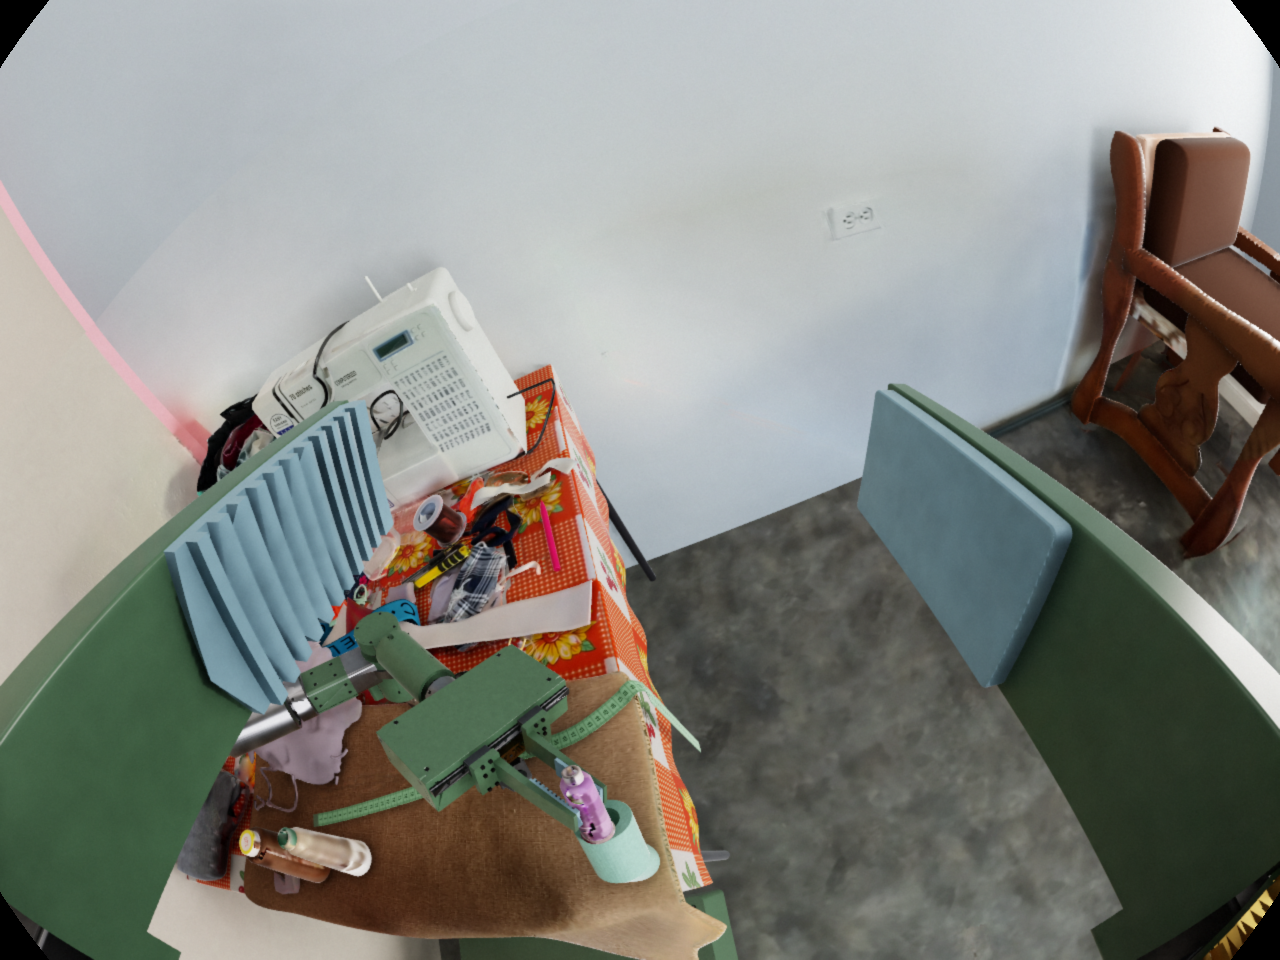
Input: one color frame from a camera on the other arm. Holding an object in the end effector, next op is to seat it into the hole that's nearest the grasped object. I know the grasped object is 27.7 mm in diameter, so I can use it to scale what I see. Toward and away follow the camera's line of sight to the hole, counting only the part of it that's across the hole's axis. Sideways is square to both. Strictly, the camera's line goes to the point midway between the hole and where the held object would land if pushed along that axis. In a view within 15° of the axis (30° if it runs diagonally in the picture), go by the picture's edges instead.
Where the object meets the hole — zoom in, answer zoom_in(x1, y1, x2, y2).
zoom_in(520, 740, 660, 880)
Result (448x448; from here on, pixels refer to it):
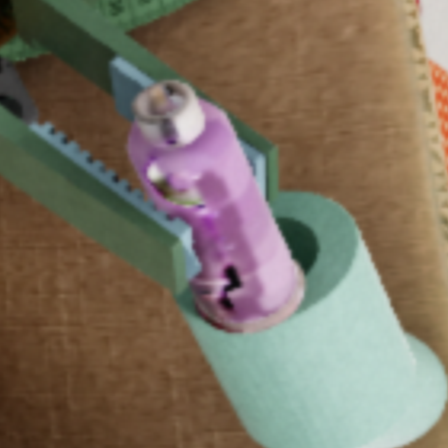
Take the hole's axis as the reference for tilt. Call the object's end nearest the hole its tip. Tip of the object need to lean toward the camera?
Yes
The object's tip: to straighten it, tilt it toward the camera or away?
Toward, by 2°.
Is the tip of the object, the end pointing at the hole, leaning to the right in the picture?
No
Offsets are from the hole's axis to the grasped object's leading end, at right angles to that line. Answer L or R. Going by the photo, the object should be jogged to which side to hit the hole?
R
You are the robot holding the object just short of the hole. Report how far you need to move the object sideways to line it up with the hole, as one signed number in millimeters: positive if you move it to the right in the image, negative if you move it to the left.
+6.7 mm
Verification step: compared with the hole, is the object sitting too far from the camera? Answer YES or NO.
NO
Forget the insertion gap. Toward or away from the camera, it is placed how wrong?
Too much toward the camera
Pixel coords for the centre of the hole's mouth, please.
(262, 256)
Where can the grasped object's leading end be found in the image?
(250, 293)
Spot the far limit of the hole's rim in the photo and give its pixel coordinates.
(246, 222)
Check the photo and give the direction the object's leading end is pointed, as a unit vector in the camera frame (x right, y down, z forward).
[0.22, 0.96, 0.19]
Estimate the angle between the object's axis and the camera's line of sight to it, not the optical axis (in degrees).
43 degrees
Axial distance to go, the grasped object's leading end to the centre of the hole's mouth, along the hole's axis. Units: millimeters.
1.4 mm
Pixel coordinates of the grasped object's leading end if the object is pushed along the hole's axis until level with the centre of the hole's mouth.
(252, 297)
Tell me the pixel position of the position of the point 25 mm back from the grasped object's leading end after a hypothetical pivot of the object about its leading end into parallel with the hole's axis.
(218, 227)
